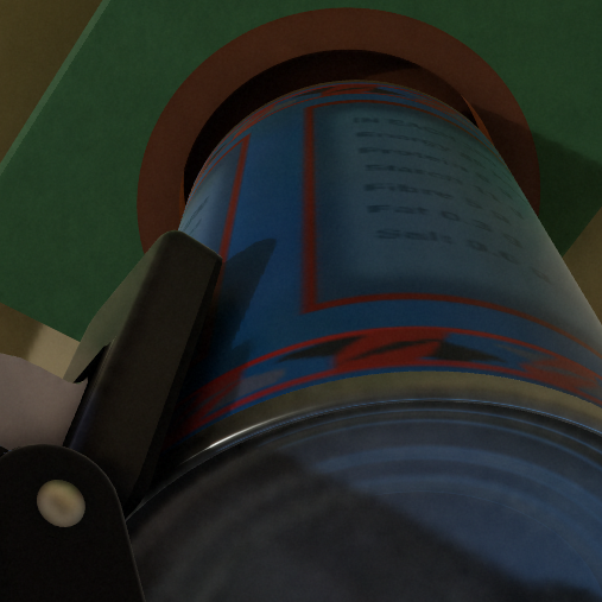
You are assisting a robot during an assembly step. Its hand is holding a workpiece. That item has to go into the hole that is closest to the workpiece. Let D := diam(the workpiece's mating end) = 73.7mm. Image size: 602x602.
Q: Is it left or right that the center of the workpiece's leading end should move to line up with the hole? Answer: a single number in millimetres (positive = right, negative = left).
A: -0.2
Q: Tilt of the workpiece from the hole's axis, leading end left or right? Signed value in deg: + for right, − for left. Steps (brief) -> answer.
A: Leading end at [354, 242]
50 mm back along its center line: [369, 368]
If it were straight, that would be at [387, 362]
The difference has a component of 19.0 px left
At about 6.01 px/mm, that's 19.0 / 6.01 = 3.2 mm
Its tail end leans asin(3.2 / 50) = 4° that way, so its leading end points right
Final answer: 4
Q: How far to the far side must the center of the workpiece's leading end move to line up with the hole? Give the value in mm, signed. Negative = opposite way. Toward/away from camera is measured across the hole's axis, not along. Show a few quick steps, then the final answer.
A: Leading end at [354, 242], hole at [345, 209]
Gap along the axis ≈ 12.5 mm
Pushed straight in, it lands at [349, 220]
Its miss has a component of 12.2 px to the far side
Scale that way ≈ 4.01 px/mm
Offset = 12.2 / 4.01 = 3.0 mm
Final answer: -3.0
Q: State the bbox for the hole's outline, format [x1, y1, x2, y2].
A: [179, 50, 502, 353]
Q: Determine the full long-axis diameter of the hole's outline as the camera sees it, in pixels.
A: 325 px
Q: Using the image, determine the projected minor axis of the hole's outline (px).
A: 300 px
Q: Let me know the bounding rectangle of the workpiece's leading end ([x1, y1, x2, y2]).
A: [184, 79, 520, 387]
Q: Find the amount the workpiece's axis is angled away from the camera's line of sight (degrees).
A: 25°
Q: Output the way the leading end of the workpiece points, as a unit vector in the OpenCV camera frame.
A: [-0.08, -0.32, 0.94]
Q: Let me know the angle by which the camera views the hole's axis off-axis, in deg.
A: 22°
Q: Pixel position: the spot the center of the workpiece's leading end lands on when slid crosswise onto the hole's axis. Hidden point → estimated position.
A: [350, 230]
